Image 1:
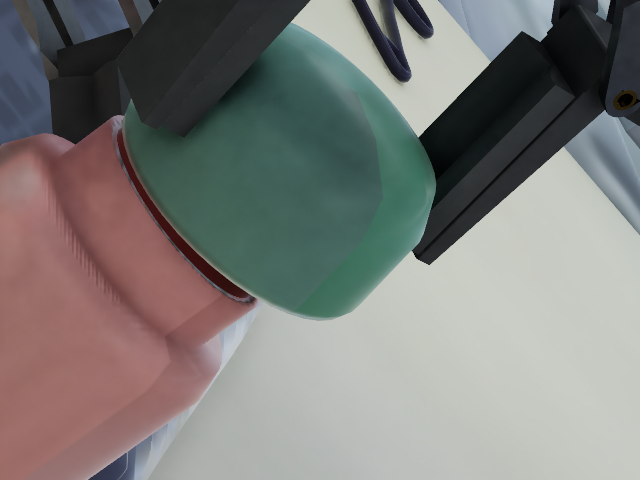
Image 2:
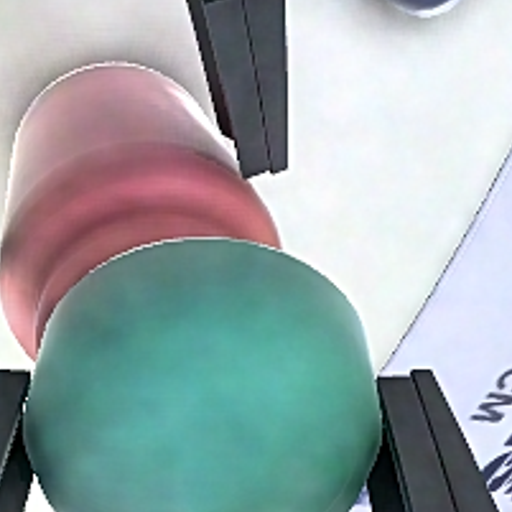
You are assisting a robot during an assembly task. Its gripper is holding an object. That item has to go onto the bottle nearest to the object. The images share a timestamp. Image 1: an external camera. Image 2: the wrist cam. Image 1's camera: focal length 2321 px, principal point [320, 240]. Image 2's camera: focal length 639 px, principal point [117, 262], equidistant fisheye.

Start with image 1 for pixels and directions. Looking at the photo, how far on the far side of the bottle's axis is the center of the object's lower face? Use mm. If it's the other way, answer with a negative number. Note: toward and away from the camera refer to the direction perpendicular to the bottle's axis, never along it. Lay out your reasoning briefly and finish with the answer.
Image 1: leading end at [240, 207], bottle at [186, 211]
Image 2: leading end at [204, 367], bottle at [157, 344]
Let g be the gap along the axis, d the offset away from image 1's camera, and s the offset downward in image 1
s ≈ 6.8 mm
In image 1 it looks 11.0 mm out along the axis: 0.97 g + 0.26 d = 11.0
In image 2 it looks 9.1 mm across the axis (right is positive): 0.79 d + 0.61 s = 9.1
Solving: g = 9.7 mm, d = 6.3 mm
Answer: 6.3
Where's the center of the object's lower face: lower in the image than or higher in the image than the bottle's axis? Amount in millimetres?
Lower, 6.8 mm
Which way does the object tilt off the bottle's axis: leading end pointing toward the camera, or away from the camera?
Away
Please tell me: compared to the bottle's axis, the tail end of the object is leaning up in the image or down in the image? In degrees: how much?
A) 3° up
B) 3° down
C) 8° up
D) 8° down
C
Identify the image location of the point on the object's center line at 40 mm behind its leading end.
[353, 94]
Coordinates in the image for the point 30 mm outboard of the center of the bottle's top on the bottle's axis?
[286, 137]
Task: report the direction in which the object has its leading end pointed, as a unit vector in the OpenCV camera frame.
[-0.66, 0.64, 0.39]
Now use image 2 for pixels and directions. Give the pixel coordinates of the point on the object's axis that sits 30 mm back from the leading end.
[200, 471]
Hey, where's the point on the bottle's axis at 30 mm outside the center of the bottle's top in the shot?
[179, 437]
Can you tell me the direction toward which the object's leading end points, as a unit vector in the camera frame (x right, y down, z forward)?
[0.13, -0.55, 0.83]
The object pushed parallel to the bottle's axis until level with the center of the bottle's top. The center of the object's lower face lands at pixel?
[195, 340]
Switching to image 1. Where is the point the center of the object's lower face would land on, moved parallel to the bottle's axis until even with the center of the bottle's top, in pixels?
[208, 230]
